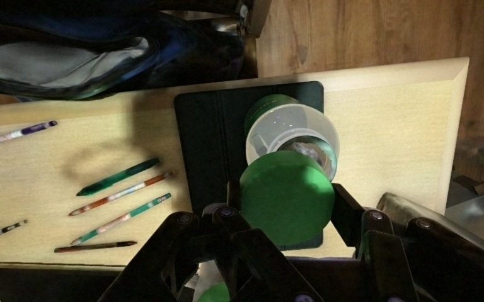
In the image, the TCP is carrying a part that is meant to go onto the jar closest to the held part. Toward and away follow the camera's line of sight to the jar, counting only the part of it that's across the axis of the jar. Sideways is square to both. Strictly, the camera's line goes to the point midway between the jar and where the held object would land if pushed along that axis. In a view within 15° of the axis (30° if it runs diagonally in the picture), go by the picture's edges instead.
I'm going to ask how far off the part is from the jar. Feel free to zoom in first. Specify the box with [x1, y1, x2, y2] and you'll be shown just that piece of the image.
[160, 70, 390, 300]
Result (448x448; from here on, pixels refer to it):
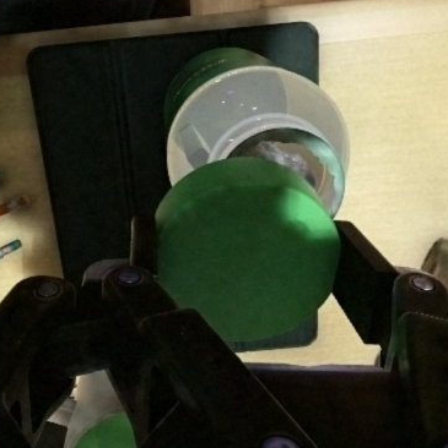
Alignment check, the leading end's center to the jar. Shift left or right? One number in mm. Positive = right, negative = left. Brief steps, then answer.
Leading end at (238, 237), jar at (280, 191)
Gap along the axis ≈ 16.5 mm
Pushed straight on, it lands at (231, 217)
Its miss has a component of 55.7 px left
Scale that way ≈ 2.69 px/mm
Offset = 55.7 / 2.69 = 20.7 mm
Answer: +20.7
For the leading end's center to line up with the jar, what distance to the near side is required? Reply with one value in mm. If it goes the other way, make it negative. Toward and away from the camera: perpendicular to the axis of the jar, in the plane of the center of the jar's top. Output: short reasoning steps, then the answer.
Leading end at (238, 237), jar at (280, 191)
Gap along the axis ≈ 16.5 mm
Pushed straight on, it lands at (231, 217)
Its miss has a component of 2.2 px to the far side
Scale that way ≈ 2.44 px/mm
Offset = 2.2 / 2.44 = 0.9 mm
Answer: +0.9
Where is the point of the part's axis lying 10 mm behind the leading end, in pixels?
(242, 253)
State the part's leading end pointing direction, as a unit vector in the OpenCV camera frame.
[-0.01, -0.38, 0.93]
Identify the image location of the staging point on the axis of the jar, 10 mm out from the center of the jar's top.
(287, 201)
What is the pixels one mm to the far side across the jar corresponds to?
2.5
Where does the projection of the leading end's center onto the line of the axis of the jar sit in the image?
(292, 209)
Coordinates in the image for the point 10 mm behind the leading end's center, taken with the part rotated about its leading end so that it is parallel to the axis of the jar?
(243, 251)
